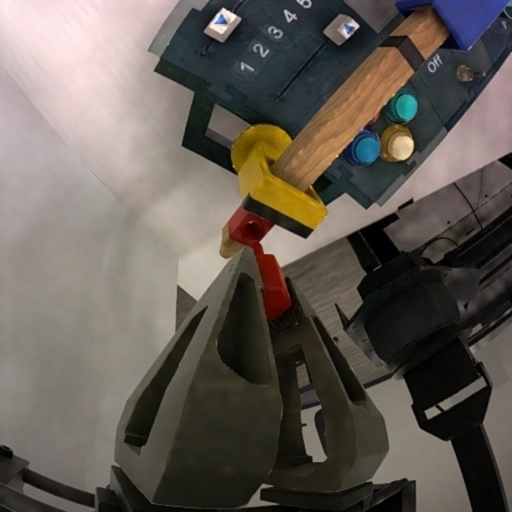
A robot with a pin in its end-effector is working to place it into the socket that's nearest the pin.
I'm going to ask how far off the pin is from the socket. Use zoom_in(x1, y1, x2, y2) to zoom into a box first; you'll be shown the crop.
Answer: zoom_in(190, 200, 290, 300)
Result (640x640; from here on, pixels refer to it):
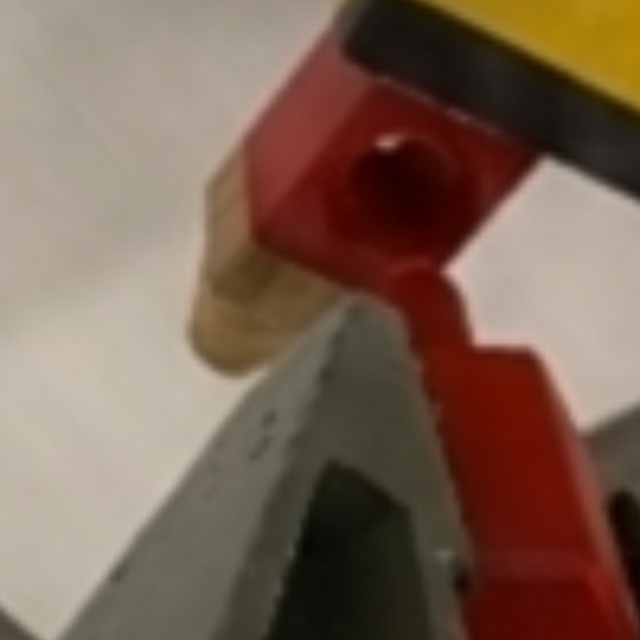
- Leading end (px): (412, 274)
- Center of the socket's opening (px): (401, 197)
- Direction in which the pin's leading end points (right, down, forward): [-0.10, -0.55, 0.83]
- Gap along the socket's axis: 6.3 mm
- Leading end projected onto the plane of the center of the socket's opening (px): (403, 225)

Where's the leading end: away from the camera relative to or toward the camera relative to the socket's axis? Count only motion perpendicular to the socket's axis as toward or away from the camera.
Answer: Away

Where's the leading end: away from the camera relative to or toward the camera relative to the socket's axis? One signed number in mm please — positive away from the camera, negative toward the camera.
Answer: 2.8

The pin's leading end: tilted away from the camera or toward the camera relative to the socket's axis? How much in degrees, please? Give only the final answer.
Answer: 8° away

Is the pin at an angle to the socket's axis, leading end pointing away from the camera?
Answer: Yes
